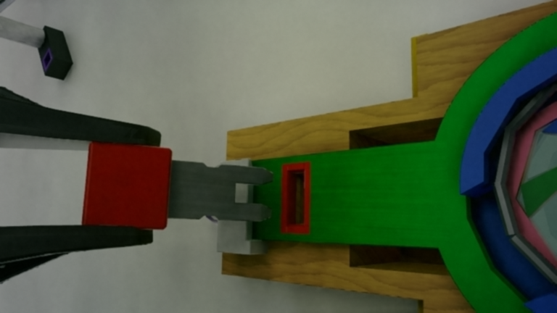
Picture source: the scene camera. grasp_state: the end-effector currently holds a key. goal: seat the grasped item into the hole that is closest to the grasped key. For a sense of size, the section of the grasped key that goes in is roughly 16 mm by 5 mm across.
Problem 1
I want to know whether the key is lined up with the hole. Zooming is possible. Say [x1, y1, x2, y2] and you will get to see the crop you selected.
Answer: [70, 33, 350, 313]
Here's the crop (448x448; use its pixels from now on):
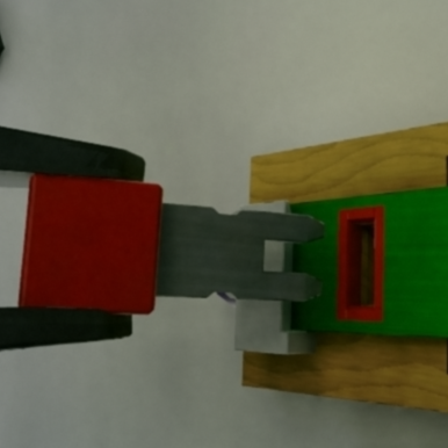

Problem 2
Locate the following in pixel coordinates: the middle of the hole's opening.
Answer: [360, 263]

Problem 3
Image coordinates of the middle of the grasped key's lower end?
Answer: [321, 259]

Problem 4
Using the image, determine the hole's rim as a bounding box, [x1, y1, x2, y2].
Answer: [347, 219, 373, 307]

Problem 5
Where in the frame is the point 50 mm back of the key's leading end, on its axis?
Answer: [38, 242]

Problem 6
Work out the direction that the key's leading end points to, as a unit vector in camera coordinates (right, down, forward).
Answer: [0.91, 0.09, 0.40]

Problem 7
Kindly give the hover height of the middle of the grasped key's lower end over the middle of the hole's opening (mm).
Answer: 12.1 mm

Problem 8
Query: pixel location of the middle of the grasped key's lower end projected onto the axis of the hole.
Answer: [320, 259]

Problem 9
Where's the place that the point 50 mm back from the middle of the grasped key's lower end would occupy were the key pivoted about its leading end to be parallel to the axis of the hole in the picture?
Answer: [79, 235]

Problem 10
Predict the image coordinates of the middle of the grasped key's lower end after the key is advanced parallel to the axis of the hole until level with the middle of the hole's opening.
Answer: [361, 263]

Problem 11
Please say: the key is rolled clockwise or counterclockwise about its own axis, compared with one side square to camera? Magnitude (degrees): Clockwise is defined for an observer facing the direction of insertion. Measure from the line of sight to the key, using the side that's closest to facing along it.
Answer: counterclockwise, 1 deg

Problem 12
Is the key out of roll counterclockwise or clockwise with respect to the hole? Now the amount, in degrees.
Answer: clockwise, 3 deg

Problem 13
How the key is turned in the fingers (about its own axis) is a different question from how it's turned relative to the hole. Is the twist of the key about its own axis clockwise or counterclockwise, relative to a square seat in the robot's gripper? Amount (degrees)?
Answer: clockwise, 2 deg

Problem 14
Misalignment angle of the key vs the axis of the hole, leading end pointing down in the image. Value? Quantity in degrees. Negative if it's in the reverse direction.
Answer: -2

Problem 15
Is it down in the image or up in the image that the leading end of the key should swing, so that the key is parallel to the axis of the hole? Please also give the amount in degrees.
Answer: down, 2 deg

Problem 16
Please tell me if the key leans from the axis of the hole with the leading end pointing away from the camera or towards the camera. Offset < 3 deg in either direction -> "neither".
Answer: towards

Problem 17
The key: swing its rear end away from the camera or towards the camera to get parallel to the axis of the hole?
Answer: towards
